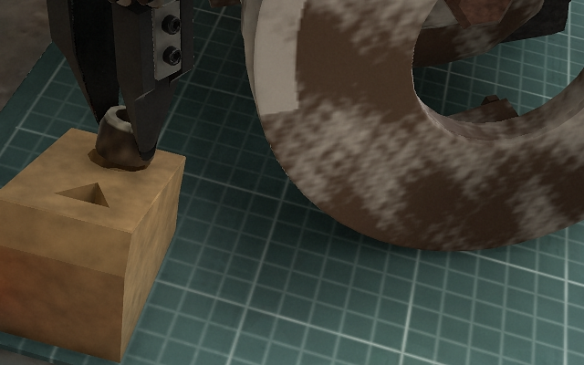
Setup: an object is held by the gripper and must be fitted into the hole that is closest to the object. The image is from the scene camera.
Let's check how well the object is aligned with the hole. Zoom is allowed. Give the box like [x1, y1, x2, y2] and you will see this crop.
[60, 80, 200, 220]
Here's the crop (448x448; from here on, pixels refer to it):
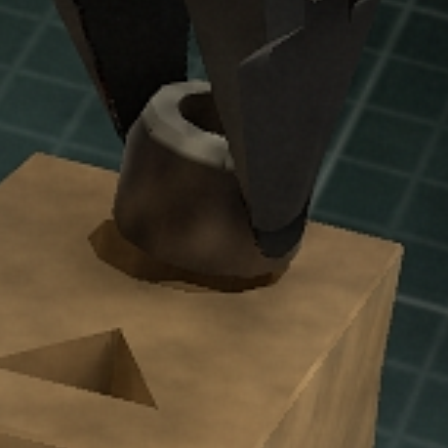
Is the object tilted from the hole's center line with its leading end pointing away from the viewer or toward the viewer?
away
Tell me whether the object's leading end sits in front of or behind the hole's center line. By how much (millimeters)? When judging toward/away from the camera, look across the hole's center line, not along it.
in front, 3 mm
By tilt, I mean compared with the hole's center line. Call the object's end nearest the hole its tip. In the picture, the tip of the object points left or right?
left
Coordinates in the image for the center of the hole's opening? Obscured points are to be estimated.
(189, 251)
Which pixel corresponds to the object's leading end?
(206, 231)
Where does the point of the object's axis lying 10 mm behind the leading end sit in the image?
(225, 143)
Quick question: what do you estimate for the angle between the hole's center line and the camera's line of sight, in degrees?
67°
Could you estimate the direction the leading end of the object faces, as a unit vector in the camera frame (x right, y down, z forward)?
[-0.27, 0.87, 0.42]
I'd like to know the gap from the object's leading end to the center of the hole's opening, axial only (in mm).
4 mm
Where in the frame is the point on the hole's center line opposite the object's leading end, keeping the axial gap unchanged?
(194, 219)
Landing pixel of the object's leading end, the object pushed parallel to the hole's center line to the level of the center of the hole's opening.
(201, 264)
